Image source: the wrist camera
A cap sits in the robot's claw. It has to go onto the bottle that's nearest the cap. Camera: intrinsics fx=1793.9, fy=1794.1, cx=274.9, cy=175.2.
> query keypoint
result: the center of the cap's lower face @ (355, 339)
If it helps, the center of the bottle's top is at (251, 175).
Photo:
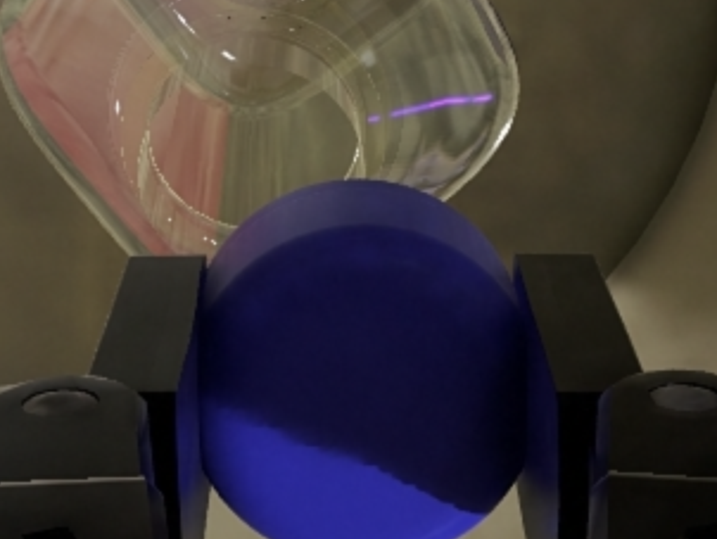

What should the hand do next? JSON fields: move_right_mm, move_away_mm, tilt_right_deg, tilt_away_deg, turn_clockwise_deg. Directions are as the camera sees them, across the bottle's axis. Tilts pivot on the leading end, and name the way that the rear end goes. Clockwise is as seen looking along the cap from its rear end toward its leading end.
{"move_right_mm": -10.4, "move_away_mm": -5.4, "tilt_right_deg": 0, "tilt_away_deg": 5, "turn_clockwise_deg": 0}
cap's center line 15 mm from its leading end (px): (362, 393)
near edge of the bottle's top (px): (247, 64)
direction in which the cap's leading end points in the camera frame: [0.01, -0.22, 0.97]
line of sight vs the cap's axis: 18°
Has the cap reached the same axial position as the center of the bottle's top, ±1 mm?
no
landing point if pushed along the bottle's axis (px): (344, 219)
